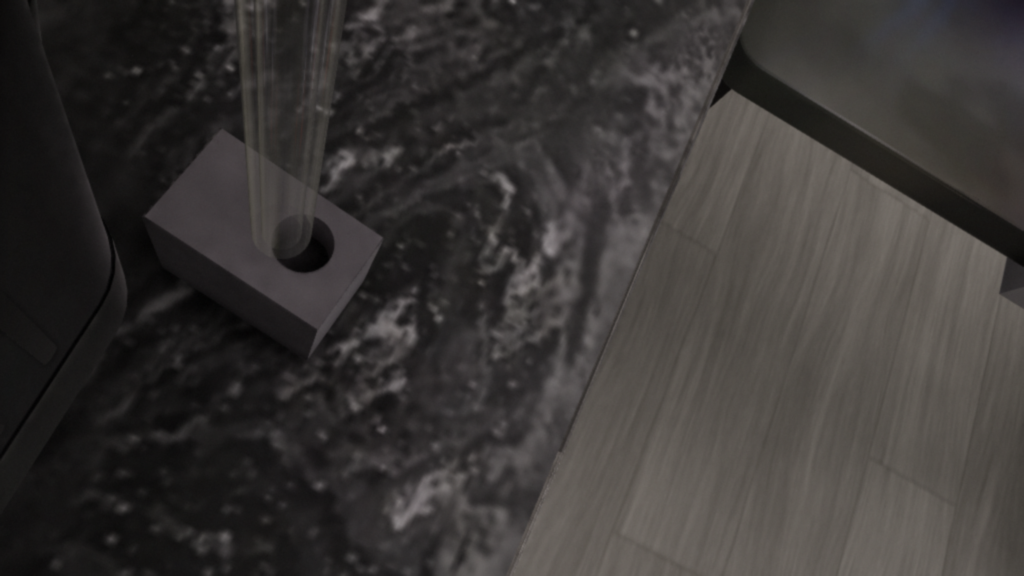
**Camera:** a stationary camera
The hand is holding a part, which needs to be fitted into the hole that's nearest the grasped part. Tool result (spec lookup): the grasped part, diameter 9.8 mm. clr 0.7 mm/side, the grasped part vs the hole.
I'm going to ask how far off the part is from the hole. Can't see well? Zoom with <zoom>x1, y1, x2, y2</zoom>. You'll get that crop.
<zoom>200, 120, 370, 290</zoom>
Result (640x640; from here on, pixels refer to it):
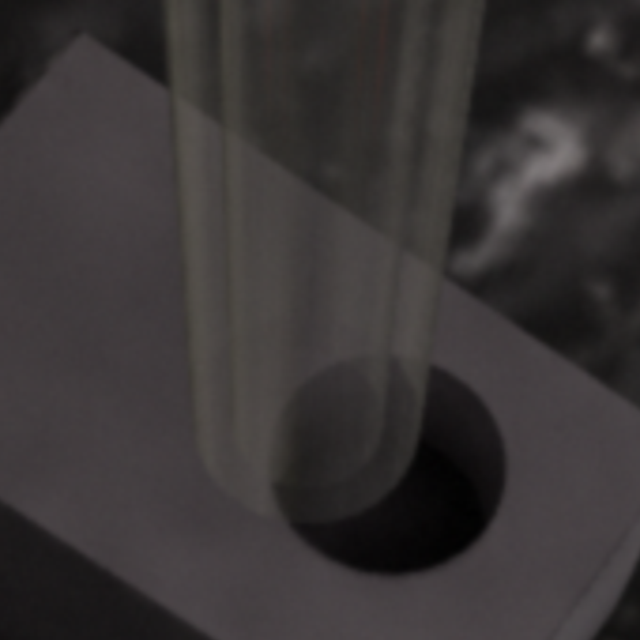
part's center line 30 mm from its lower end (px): (318, 148)
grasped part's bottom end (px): (307, 419)
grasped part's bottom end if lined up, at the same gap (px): (400, 394)
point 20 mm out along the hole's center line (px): (413, 321)
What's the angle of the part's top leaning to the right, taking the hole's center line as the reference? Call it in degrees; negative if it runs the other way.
-1
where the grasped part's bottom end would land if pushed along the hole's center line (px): (301, 487)
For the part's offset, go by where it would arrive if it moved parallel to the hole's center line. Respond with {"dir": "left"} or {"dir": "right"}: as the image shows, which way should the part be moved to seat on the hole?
{"dir": "right"}
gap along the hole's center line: 10 mm
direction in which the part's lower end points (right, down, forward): [-0.29, 0.26, 0.92]
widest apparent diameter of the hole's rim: 239 px
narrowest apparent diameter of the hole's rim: 218 px
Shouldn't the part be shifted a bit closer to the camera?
No
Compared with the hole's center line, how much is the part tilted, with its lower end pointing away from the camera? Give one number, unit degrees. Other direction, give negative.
0
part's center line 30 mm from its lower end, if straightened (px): (330, 153)
